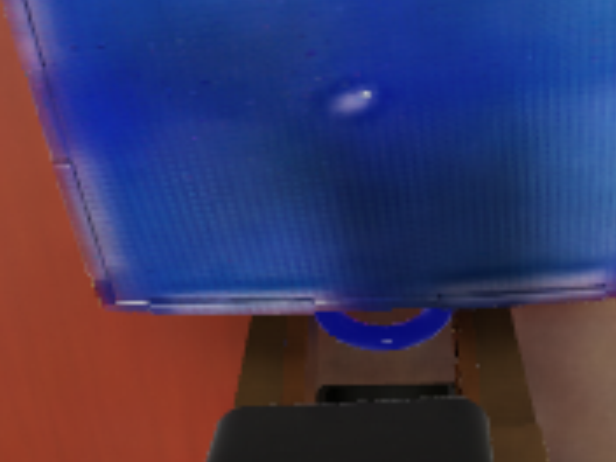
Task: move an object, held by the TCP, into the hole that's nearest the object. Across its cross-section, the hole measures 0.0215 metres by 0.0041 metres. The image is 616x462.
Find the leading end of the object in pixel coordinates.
(385, 345)

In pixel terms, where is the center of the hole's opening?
(390, 397)

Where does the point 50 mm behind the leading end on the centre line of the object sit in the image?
(370, 101)

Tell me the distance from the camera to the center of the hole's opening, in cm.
18.6 cm

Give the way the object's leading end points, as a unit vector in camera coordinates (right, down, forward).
[0.07, 0.81, 0.58]

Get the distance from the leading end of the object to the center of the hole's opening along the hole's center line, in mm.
16 mm

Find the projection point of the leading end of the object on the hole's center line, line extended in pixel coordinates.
(386, 355)

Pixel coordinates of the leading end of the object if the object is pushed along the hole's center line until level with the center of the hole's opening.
(389, 387)

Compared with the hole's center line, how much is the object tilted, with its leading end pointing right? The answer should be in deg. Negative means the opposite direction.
-1

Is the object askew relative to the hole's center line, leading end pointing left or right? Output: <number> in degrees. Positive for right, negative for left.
-1

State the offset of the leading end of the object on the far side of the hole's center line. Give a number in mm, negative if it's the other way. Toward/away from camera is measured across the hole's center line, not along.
+2

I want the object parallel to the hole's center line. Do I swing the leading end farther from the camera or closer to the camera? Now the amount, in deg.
farther, 10°

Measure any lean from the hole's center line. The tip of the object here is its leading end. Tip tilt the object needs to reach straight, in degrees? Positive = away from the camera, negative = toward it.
+10°

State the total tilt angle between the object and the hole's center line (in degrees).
10°
